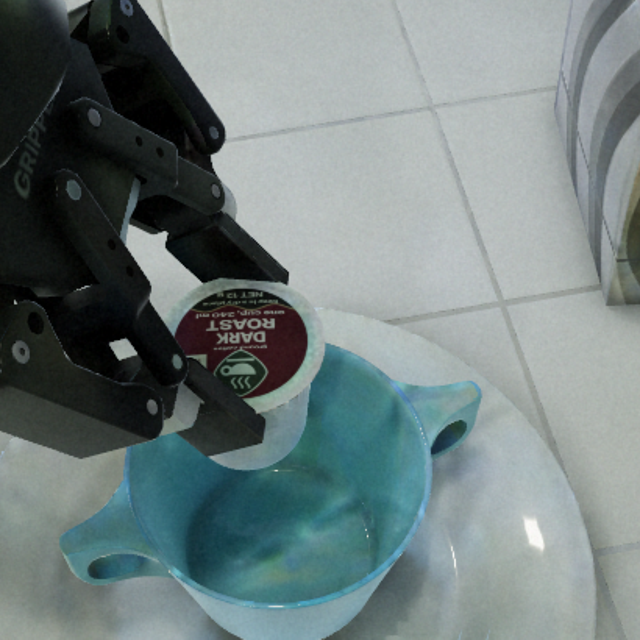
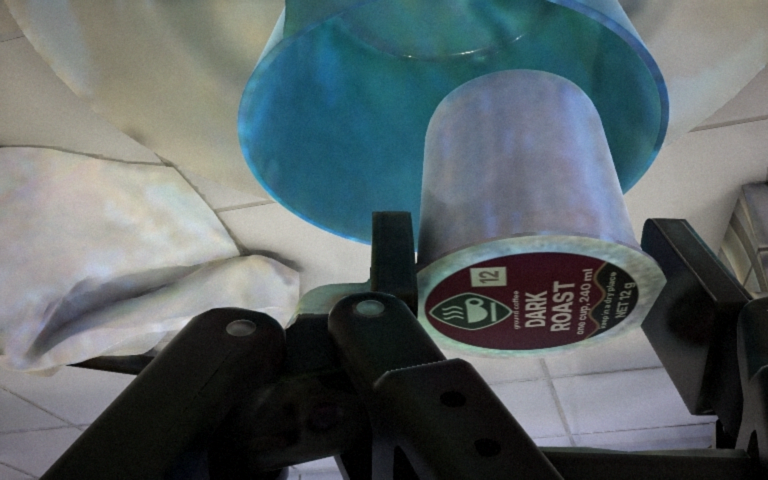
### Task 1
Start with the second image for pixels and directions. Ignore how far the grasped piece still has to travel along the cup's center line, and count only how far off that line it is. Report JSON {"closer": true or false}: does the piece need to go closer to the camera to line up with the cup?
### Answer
{"closer": false}

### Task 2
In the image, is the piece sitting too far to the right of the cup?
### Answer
Yes

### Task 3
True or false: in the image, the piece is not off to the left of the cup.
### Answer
True

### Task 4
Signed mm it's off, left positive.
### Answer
-13.9 mm
